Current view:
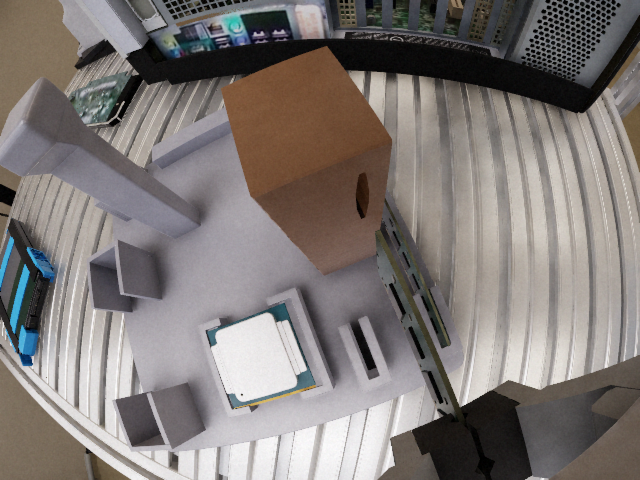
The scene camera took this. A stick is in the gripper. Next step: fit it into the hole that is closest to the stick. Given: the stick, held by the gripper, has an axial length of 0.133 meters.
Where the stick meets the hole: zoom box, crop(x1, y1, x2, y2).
crop(250, 130, 600, 480)
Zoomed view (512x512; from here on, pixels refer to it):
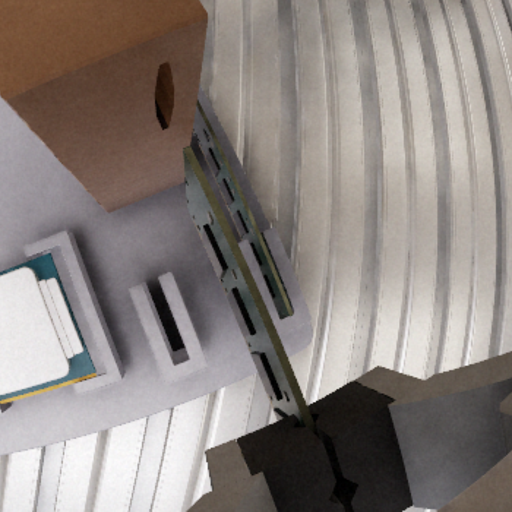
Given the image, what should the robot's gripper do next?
Swing the stick's tail end 9.4 degrees further from the camera, pivoting on its leading end. Move the stick 2 mm to the right and 2 mm nearer to the camera. Then guide it straight in.
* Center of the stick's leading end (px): (188, 181)
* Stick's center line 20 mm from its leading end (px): (232, 278)
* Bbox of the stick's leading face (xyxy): [182, 144, 192, 207]
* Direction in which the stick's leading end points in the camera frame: [-0.32, -0.83, 0.46]
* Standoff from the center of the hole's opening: 16 mm
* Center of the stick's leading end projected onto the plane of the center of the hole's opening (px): (155, 110)
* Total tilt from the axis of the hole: 9.6 degrees
